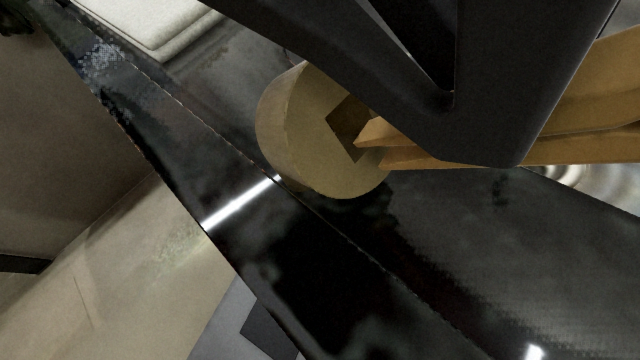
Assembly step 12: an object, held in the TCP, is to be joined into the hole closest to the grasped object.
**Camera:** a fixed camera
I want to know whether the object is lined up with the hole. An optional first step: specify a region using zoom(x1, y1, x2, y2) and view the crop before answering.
zoom(320, 70, 490, 240)
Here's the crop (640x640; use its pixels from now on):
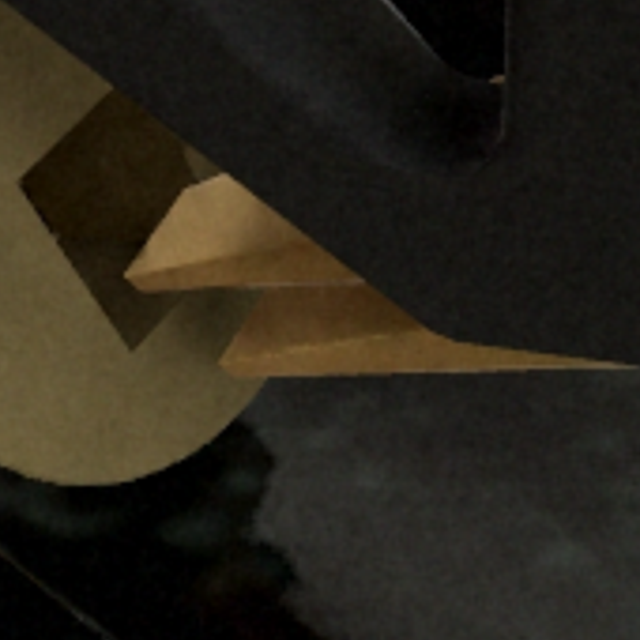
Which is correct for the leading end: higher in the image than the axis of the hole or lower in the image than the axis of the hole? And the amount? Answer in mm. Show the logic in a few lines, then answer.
Leading end at (209, 284), hole at (133, 215)
Gap along the axis ≈ 5.8 mm
Pushed straight in, it lands at (168, 280)
Its miss has a component of 62.7 px down in the image
Scale that way ≈ 10.49 px/mm
Offset = 62.7 / 10.49 = 6.0 mm
Final answer: lower, 6.0 mm
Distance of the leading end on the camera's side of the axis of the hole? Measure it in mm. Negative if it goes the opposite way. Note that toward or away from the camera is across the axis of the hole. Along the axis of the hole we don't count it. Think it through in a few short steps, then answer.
Leading end at (209, 284), hole at (133, 215)
Gap along the axis ≈ 5.8 mm
Pushed straight in, it lands at (168, 280)
Its miss has a component of 41.1 px farther from the camera
Scale that way ≈ 8.05 px/mm
Offset = 41.1 / 8.05 = 5.1 mm
Final answer: -5.1
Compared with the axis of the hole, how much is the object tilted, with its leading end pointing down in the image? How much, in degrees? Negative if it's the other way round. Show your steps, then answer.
Leading end at (209, 284)
10 mm back along its center line: (279, 271)
If it were straight, that would be at (293, 293)
The difference has a component of 20.8 px up in the image
At about 12.25 px/mm, that's 20.8 / 12.25 = 1.7 mm
Its tail end leans asin(1.7 / 10) = 10° that way, so its leading end points down in the image
Final answer: 10
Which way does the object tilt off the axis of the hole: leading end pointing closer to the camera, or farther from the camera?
farther
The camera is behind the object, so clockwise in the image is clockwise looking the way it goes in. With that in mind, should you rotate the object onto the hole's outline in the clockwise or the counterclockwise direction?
Rotate it in the clockwise direction.
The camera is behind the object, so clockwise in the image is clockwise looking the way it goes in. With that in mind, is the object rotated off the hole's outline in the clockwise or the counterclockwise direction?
It's rotated off in the counterclockwise direction.
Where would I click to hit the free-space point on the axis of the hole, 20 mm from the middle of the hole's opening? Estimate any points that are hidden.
(299, 216)
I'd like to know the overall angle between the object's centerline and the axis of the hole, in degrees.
14°
